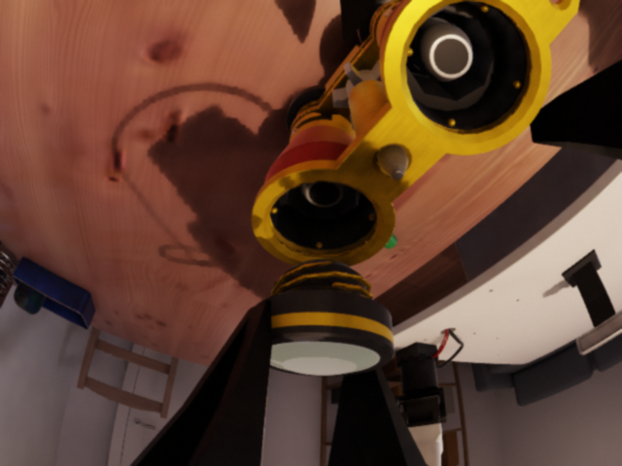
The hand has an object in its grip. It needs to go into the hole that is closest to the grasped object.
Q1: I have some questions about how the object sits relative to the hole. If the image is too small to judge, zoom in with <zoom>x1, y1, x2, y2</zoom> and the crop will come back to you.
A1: <zoom>110, 136, 440, 466</zoom>
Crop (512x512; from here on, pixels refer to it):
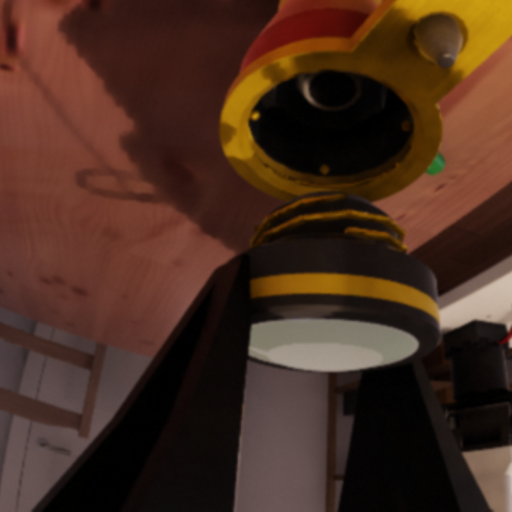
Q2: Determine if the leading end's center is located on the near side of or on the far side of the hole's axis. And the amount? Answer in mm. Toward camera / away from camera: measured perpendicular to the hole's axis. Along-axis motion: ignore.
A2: 21.1 mm to the far side
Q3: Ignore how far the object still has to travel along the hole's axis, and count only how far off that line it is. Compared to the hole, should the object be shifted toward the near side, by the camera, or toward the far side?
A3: Toward the near side, 21.1 mm.
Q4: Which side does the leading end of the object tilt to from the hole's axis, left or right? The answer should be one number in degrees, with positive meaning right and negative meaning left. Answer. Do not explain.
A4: 1
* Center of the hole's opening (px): x=330, y=144
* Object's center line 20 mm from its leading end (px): x=327, y=290
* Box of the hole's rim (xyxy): [239, 72, 421, 197]
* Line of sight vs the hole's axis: 47°
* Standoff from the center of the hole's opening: 8.1 mm
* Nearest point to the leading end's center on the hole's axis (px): x=330, y=170
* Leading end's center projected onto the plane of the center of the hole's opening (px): x=329, y=196
